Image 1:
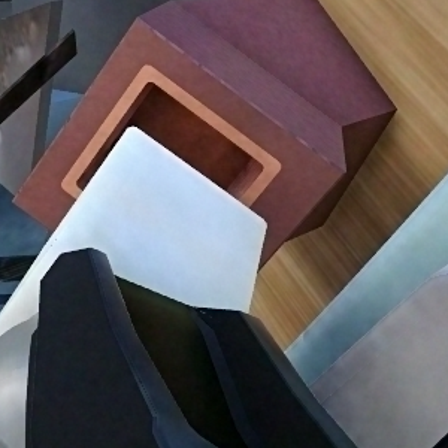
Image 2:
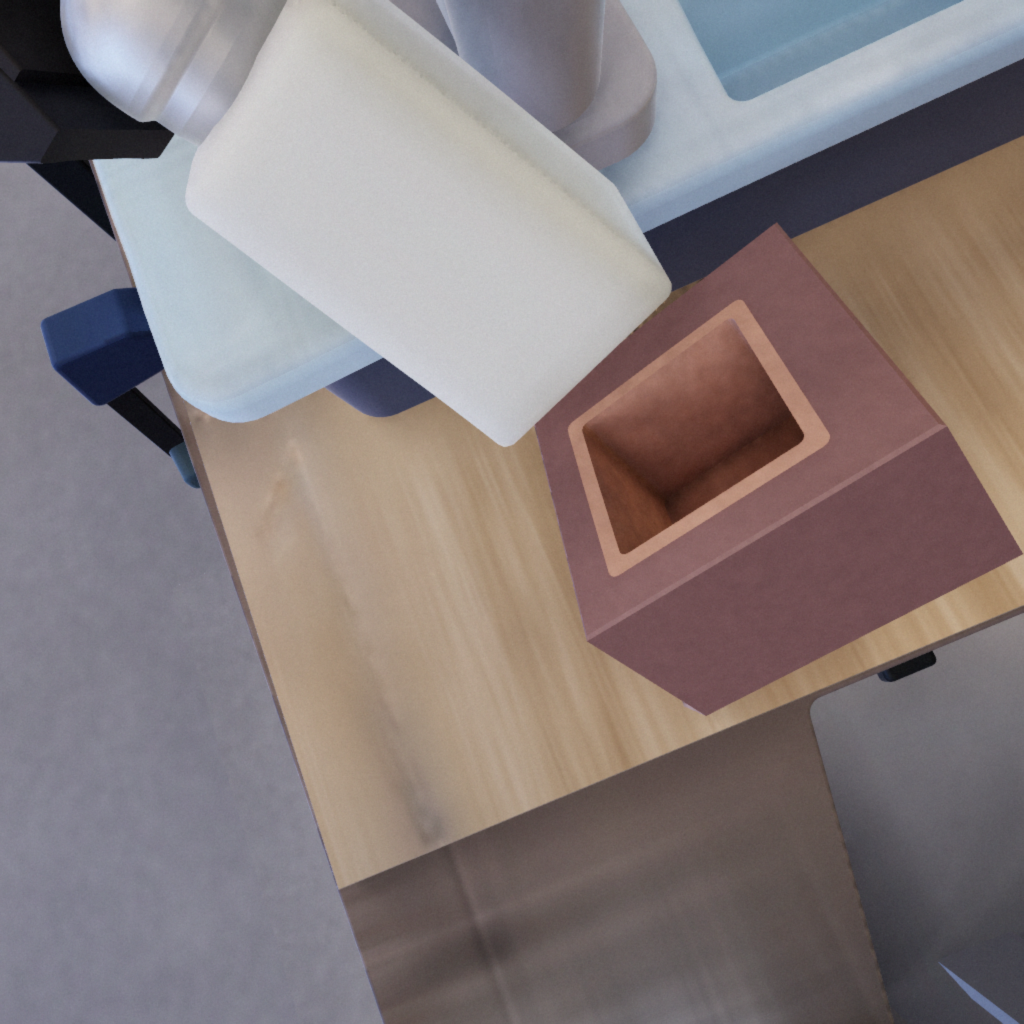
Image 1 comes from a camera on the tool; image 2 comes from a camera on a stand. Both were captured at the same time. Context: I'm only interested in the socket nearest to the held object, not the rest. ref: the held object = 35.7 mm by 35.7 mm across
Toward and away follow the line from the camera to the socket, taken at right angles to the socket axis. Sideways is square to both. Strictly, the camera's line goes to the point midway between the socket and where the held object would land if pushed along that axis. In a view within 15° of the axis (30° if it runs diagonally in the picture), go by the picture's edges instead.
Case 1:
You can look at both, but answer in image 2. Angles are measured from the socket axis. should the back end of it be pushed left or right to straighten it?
right
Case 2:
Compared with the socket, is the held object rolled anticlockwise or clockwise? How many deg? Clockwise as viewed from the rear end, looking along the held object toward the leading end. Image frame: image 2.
Anticlockwise, 1 degree
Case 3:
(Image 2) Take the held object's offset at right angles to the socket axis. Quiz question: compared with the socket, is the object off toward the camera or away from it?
Away from it
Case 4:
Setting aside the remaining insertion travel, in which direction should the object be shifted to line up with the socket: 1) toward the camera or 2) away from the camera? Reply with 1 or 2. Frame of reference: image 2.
1
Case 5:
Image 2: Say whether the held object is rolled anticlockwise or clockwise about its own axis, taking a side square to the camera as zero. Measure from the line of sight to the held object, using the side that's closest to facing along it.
Clockwise
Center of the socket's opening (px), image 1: (166, 176)
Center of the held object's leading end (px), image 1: (153, 234)
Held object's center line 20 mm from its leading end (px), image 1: (136, 271)
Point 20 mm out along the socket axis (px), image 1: (148, 206)
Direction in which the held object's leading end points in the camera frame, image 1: [0.14, -0.16, 0.98]
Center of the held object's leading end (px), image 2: (568, 318)
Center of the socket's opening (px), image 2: (678, 431)
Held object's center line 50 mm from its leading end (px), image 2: (299, 106)
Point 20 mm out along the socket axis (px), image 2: (616, 368)
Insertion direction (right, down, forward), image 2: [0.65, 0.47, 0.60]
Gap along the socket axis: 31.0 mm
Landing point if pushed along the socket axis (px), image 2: (668, 420)
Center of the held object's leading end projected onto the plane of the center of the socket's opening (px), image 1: (181, 183)
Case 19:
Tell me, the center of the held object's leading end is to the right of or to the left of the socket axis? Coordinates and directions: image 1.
Right
